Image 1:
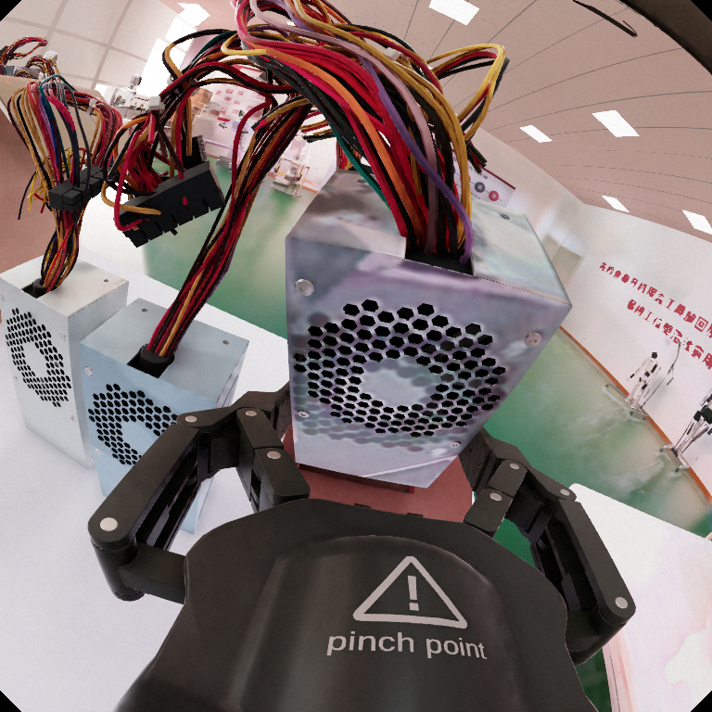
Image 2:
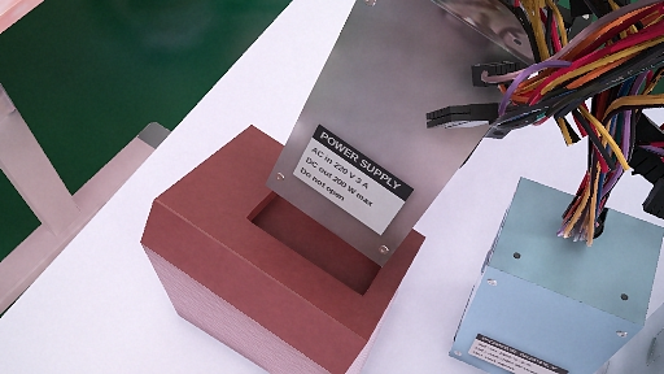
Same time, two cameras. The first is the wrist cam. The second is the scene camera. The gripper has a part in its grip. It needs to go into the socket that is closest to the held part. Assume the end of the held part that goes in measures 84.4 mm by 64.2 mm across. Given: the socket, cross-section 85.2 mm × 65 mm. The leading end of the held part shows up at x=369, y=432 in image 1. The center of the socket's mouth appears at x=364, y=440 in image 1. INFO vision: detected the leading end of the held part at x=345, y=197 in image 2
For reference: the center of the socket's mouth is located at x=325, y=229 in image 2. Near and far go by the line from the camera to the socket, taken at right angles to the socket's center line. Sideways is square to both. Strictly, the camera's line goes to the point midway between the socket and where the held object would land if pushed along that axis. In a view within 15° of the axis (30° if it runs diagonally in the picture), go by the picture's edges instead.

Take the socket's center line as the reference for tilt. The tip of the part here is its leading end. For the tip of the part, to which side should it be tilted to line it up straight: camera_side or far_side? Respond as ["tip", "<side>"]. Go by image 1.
["tip", "far_side"]
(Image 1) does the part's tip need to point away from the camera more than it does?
yes
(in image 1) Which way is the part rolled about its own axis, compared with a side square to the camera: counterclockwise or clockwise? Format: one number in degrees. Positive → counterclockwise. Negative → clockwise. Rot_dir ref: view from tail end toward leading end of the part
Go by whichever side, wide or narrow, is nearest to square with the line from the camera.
+8
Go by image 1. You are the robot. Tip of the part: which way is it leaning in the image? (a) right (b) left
a
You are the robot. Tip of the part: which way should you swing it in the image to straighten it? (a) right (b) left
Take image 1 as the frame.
b
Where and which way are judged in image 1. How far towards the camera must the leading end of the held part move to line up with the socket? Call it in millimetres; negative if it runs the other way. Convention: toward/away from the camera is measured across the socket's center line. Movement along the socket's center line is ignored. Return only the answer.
-4.3
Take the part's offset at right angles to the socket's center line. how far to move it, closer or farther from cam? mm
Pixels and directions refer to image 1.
farther, 4.3 mm
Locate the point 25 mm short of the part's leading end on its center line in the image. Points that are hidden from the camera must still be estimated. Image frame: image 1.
x=376, y=413
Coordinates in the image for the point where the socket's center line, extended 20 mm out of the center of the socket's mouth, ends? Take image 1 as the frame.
x=369, y=430
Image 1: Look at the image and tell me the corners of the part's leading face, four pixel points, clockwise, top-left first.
x=319, y=381, x=432, y=405, x=426, y=488, x=295, y=462
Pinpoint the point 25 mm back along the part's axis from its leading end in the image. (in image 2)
x=362, y=170
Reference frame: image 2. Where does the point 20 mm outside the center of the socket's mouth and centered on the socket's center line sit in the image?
x=337, y=207
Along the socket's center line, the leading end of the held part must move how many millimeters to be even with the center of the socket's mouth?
26.7 mm
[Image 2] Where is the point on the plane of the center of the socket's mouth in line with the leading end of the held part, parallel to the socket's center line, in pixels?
x=329, y=226
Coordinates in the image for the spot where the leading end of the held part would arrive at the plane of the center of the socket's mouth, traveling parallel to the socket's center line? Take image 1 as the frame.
x=362, y=446
